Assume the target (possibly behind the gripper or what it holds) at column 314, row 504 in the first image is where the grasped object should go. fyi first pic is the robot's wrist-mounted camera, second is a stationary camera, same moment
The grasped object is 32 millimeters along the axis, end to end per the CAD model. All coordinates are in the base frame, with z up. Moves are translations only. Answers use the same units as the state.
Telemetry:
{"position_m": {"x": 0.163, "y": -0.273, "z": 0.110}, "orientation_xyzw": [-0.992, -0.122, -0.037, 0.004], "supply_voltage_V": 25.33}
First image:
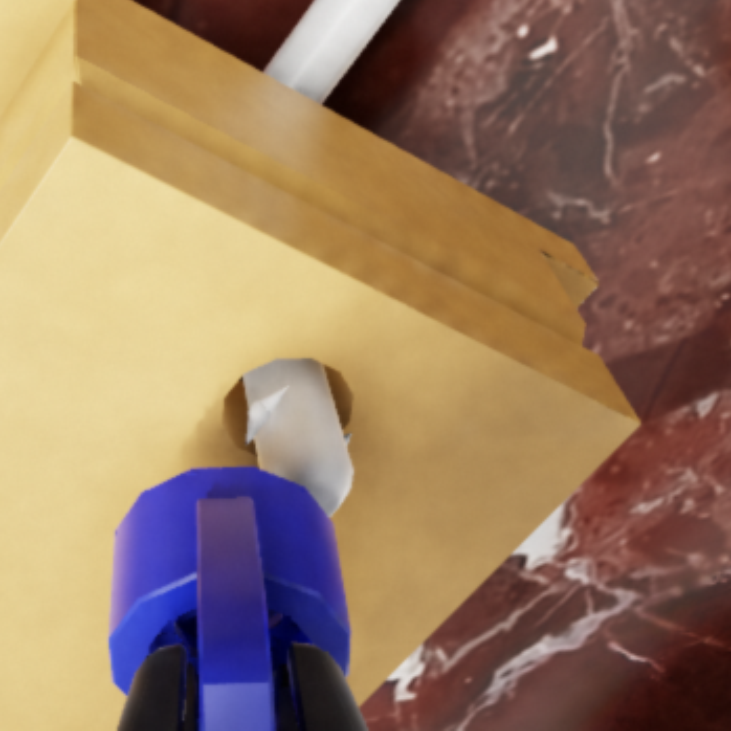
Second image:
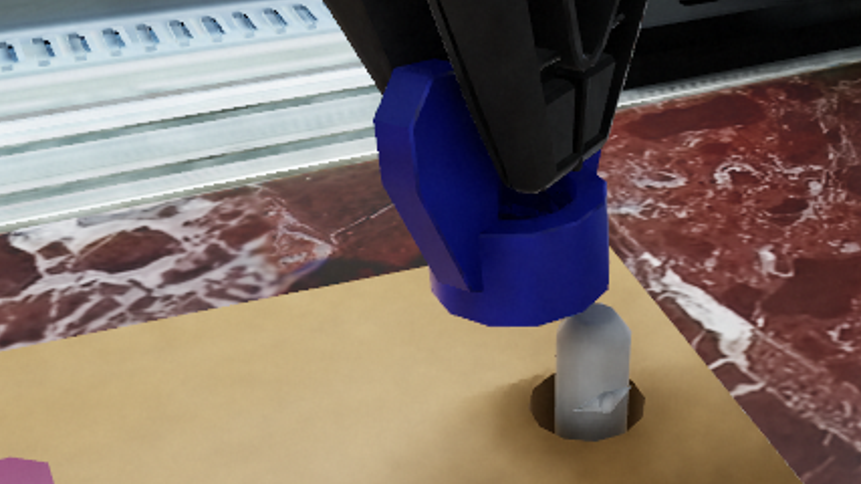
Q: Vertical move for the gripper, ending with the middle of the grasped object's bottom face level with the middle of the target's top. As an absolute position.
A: {"x": 0.163, "y": -0.273, "z": 0.108}
